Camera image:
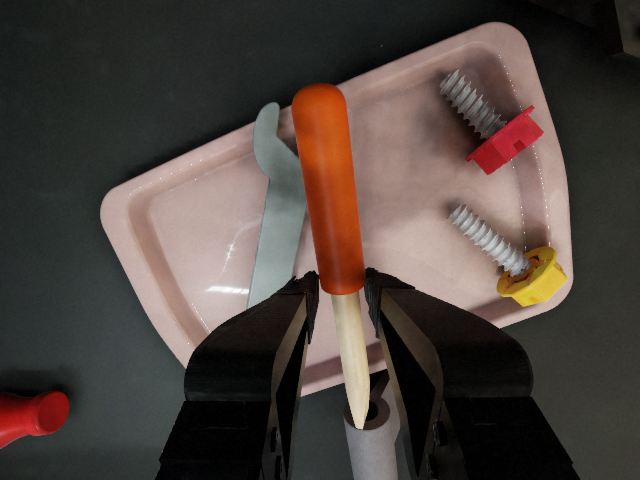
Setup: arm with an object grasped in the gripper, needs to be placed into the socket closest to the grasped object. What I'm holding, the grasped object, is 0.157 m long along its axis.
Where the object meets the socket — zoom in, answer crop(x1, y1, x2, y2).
crop(300, 320, 450, 470)
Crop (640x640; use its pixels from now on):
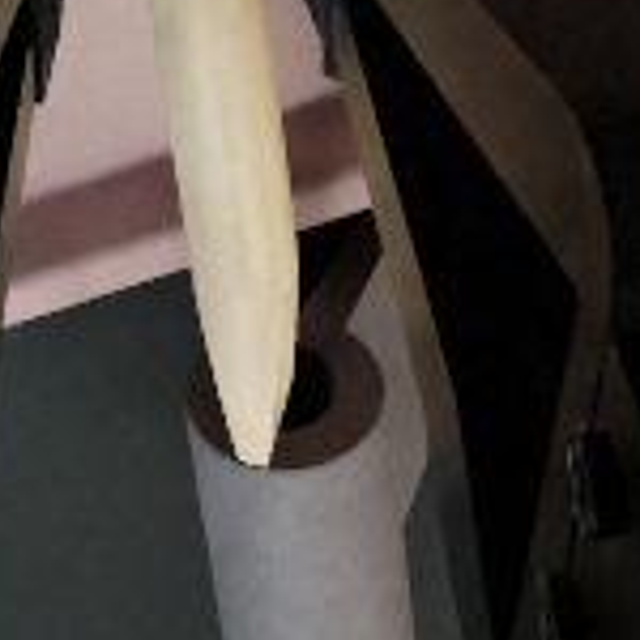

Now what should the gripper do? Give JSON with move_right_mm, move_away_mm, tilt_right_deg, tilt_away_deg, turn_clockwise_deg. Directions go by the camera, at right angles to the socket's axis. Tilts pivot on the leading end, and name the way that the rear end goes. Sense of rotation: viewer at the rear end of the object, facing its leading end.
{"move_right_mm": 2.6, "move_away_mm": 8.4, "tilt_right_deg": 0, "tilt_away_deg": 3, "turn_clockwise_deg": 0}

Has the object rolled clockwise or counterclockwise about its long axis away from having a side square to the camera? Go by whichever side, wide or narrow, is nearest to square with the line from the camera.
clockwise
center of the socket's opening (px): (283, 387)
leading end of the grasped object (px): (266, 420)
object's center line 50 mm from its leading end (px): (218, 75)
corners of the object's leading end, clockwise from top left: (264, 373), (294, 379), (269, 470), (237, 463)
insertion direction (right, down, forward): [0.15, 0.95, 0.29]
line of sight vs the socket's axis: 45°
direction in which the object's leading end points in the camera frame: [0.15, 0.93, 0.34]

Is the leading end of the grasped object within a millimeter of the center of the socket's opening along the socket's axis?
no
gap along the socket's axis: 4 mm
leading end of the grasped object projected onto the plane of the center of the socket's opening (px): (270, 444)
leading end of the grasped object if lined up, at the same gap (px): (280, 363)
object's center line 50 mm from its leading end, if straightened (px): (213, 60)
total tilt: 3°
